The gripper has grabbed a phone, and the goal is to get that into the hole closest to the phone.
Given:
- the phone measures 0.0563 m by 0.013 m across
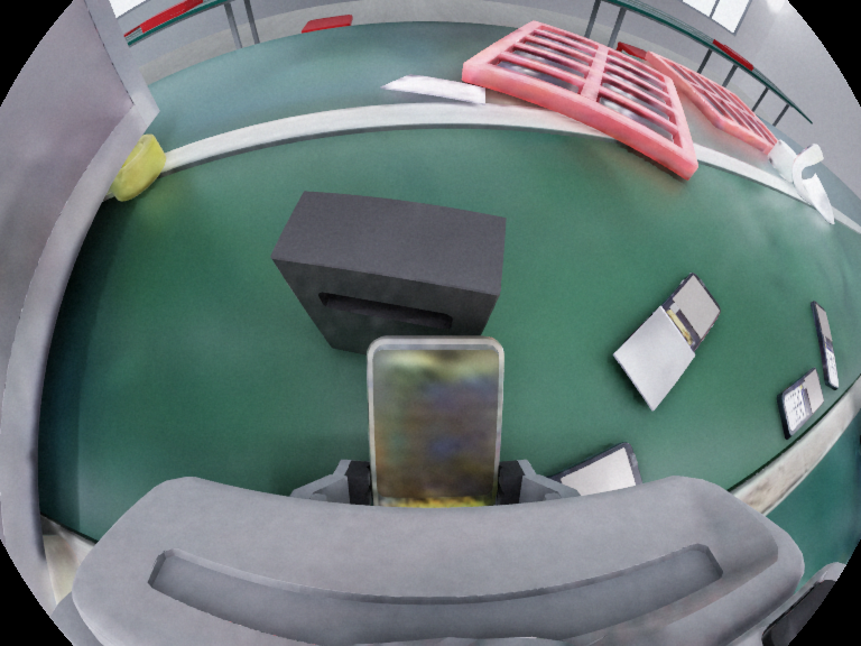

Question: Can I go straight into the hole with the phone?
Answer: Not yet. Tilt the phone's back end 13 deg to the left and 23 deg nearer to the camera, pivoting on its leading end. Roll it 3 deg anticlockwise, as seen from its back end. Shift the phone 24 mm to the left and 4 mm further from the camera. Then slide it straight in.
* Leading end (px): [435, 336]
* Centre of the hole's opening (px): [383, 310]
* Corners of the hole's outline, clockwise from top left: [315, 290], [454, 315], [450, 330], [324, 307]
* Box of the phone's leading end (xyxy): [373, 335, 498, 336]
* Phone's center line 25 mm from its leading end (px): [435, 395]
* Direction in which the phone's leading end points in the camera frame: [0.00, -1.00, -0.01]
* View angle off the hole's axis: 66 deg
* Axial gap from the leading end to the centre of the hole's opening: 7 mm
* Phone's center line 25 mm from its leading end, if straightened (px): [424, 395]
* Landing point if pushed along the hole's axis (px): [438, 319]
